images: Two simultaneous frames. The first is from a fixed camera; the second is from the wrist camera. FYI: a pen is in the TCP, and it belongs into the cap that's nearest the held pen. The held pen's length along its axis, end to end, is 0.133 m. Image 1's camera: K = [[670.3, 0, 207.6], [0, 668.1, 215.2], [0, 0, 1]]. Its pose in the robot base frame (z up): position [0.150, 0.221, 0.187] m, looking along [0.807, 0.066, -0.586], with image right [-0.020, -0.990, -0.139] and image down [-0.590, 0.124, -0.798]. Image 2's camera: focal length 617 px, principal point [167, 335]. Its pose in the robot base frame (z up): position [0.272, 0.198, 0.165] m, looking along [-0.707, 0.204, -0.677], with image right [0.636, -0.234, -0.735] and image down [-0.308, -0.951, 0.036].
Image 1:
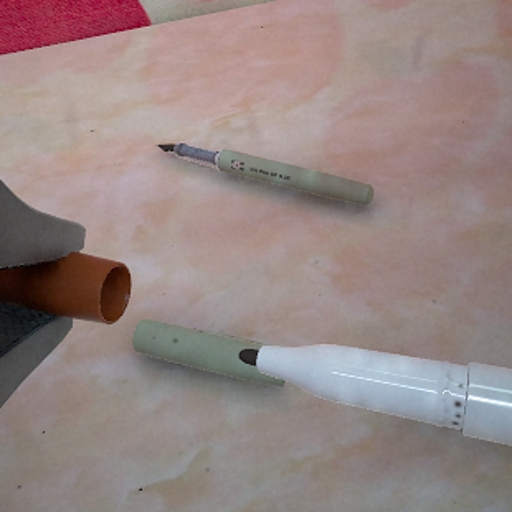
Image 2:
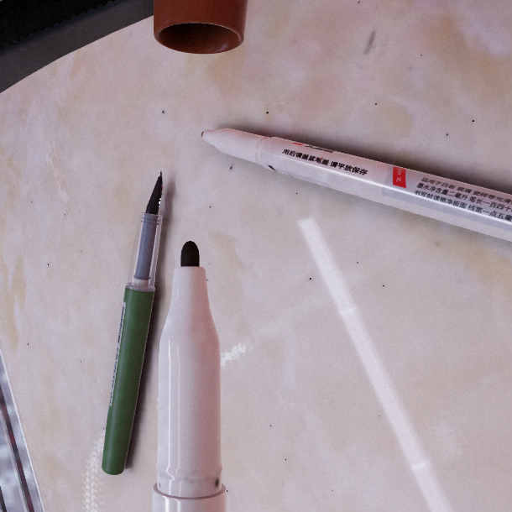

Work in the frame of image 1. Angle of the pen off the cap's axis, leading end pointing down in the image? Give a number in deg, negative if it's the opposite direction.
2.0

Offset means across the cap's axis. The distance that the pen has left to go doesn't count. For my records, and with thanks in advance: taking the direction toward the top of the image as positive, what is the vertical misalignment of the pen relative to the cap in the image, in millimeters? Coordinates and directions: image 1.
-5.2 mm

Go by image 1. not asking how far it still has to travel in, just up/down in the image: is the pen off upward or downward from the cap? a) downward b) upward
a

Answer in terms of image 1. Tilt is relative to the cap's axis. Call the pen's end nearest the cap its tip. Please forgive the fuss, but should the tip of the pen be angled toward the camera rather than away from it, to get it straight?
No

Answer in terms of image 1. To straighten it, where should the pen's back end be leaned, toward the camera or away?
It should be leaned toward the camera.
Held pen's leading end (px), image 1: [238, 354]
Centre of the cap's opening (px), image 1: [115, 293]
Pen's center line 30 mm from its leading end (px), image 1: [443, 393]
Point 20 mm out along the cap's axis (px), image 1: [224, 316]
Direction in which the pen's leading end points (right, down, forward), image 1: [-0.93, -0.11, 0.34]
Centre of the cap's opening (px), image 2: [198, 39]
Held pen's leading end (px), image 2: [190, 240]
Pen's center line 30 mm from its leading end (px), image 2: [189, 466]
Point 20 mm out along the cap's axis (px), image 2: [188, 211]
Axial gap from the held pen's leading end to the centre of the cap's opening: 23.3 mm
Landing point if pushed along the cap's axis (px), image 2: [201, 54]
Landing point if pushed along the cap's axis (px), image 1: [110, 324]
